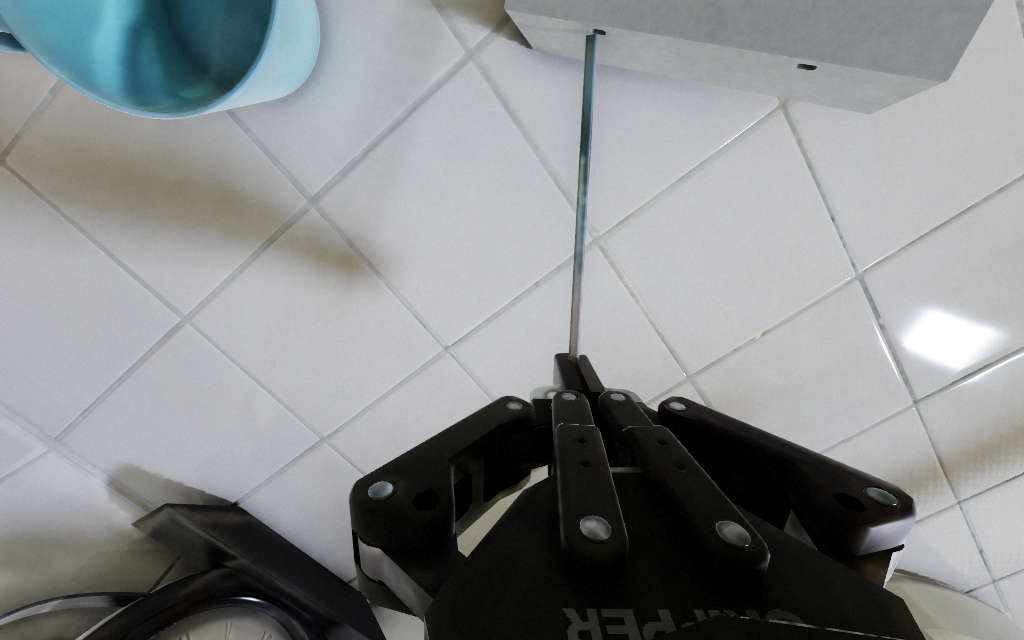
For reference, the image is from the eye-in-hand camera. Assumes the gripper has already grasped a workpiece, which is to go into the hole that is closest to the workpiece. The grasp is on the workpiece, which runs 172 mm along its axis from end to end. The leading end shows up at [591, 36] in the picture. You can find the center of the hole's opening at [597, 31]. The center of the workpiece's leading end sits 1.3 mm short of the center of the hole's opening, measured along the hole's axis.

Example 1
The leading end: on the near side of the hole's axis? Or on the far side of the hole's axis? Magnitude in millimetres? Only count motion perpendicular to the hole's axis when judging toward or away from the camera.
far side, 2.0 mm

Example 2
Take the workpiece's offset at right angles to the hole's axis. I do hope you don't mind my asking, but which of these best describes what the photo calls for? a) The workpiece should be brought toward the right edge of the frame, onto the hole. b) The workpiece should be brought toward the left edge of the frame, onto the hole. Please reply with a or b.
a

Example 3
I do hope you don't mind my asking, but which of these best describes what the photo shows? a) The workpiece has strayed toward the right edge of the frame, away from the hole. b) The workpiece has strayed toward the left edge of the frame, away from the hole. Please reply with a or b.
b

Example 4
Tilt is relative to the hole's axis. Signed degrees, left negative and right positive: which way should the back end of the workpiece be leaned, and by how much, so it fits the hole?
-13.3°

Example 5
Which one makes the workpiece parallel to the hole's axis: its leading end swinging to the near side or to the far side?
near side

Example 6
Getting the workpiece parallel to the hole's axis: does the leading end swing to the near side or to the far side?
near side
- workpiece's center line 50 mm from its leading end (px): [584, 173]
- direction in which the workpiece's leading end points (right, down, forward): [0.03, -0.99, -0.12]
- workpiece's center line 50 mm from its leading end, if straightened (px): [554, 173]
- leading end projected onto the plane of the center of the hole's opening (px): [592, 32]
